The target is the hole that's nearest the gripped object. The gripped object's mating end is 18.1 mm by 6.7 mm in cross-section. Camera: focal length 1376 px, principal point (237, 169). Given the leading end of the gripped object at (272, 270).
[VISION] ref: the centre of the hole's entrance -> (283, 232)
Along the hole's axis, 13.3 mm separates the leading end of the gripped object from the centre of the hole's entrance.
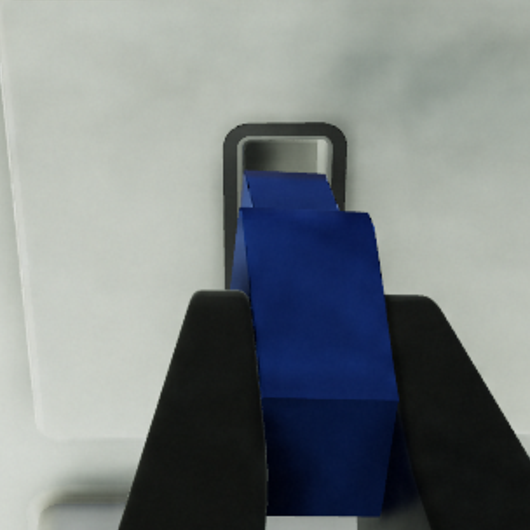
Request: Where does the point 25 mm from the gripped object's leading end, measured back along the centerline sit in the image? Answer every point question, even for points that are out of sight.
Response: (321, 453)
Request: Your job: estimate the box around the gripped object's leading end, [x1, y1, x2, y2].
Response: [222, 170, 325, 363]
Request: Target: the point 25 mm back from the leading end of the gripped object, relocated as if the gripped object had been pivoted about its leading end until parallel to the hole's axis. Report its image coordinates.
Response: (284, 480)
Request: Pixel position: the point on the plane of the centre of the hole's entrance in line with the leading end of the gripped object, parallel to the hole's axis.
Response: (268, 188)
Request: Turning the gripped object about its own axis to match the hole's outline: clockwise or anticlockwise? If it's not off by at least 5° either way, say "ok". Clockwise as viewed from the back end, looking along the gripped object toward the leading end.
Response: Anticlockwise
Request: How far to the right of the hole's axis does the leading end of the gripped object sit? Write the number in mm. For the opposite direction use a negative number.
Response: -1
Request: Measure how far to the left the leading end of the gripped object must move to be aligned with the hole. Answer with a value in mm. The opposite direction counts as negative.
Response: -1
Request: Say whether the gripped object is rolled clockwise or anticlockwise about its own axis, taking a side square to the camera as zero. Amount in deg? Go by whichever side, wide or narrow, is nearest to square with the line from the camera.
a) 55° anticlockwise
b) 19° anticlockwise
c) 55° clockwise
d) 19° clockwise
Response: d
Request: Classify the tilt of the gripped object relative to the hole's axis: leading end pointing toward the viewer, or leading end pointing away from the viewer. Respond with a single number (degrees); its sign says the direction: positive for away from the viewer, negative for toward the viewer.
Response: 5
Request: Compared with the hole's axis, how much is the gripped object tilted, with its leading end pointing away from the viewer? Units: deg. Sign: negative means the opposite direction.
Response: 5
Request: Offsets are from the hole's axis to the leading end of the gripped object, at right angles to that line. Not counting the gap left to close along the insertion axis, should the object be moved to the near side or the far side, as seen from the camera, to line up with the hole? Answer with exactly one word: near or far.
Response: far
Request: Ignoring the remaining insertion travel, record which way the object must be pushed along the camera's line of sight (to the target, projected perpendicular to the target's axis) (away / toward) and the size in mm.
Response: Away, 5 mm
